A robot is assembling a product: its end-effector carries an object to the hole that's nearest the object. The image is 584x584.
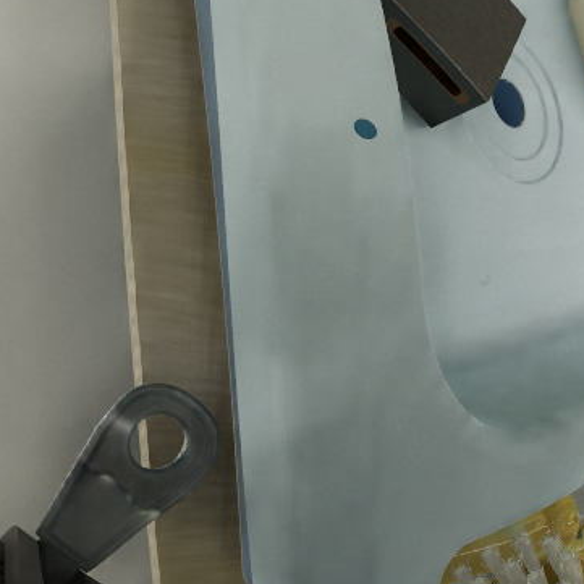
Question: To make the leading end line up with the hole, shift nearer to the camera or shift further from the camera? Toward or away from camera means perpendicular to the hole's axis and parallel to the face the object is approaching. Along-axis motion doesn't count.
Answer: Nearer
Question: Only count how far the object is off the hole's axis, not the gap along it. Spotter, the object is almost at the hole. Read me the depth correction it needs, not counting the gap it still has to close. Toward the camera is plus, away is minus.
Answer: +8 mm
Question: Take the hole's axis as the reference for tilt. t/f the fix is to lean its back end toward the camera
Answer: false
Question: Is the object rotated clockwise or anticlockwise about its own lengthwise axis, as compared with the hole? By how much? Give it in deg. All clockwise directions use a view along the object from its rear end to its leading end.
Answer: 9° anticlockwise
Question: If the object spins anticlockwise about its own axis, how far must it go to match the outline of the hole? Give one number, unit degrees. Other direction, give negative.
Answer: -9
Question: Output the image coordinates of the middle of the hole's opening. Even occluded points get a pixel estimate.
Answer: (428, 61)
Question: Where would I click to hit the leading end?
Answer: (195, 398)
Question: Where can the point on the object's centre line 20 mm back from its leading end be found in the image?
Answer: (136, 470)
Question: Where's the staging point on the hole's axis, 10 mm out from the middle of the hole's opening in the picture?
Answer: (414, 84)
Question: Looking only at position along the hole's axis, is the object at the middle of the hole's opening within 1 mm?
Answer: No
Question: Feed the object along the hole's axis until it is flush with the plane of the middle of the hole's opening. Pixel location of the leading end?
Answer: (420, 79)
